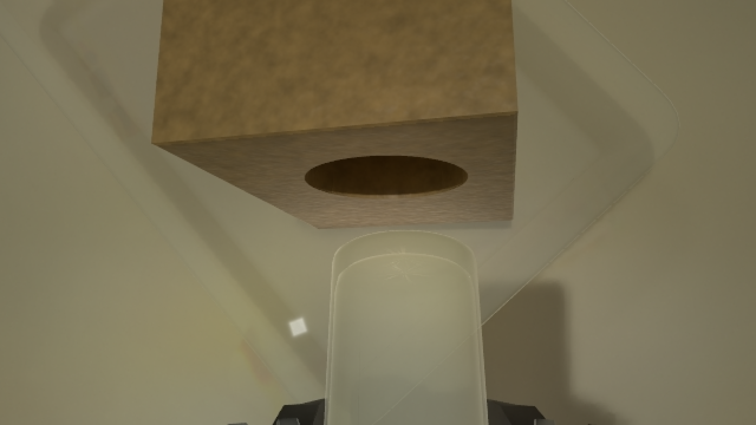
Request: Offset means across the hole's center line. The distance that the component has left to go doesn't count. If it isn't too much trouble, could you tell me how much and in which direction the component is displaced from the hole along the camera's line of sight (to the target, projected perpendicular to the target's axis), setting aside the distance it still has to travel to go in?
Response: 22.7 mm away from the camera
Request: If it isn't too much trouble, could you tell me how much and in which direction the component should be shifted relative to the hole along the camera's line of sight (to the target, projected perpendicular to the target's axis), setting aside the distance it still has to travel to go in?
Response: 22.7 mm toward the camera
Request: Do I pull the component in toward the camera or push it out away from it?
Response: Pull it in toward the camera, 22.7 mm.
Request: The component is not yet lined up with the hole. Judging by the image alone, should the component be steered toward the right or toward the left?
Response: Toward the left
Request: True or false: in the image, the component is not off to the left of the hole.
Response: True
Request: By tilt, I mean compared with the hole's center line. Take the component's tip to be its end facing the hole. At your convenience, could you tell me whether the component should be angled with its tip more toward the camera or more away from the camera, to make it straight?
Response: Toward
